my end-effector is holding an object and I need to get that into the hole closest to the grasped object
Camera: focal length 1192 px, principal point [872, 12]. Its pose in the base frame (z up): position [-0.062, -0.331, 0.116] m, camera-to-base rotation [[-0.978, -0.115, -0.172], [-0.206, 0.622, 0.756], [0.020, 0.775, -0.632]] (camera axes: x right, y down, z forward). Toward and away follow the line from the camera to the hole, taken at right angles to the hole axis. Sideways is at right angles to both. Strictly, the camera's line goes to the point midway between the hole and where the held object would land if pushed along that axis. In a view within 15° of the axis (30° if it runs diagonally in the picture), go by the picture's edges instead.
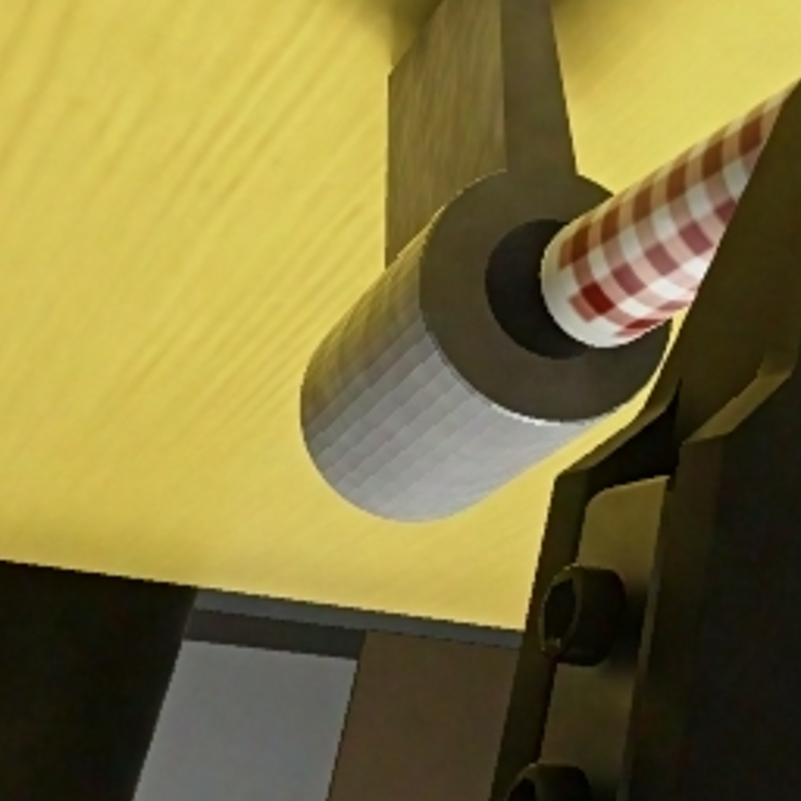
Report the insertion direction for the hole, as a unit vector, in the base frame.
[0.43, 0.90, 0.00]
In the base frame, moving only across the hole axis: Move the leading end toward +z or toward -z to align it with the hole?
-z
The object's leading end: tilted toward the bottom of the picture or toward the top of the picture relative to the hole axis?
Up
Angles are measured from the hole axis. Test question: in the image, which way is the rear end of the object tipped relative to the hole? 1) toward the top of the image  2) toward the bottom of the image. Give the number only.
2
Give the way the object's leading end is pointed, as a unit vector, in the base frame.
[0.49, 0.87, -0.03]
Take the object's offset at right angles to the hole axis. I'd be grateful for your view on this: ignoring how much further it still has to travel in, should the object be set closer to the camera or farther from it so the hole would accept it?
farther
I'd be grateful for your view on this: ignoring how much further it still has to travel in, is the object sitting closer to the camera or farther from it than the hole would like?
closer
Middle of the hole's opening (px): [555, 287]
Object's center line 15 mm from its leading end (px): [667, 240]
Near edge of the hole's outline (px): [503, 330]
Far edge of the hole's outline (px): [603, 248]
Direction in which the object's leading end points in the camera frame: [-0.66, 0.46, 0.59]
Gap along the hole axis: 12 mm
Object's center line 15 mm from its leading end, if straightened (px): [658, 233]
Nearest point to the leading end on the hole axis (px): [603, 247]
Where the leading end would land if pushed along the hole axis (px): [542, 327]
